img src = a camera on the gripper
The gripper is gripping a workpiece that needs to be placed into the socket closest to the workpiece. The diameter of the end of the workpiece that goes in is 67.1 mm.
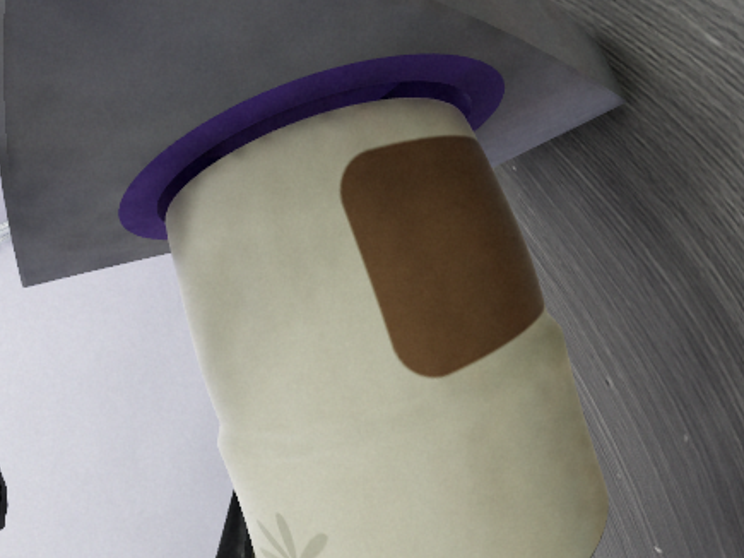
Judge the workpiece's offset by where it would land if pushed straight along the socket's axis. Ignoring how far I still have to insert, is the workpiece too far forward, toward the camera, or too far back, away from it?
It's too far forward.
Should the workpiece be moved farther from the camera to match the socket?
Yes
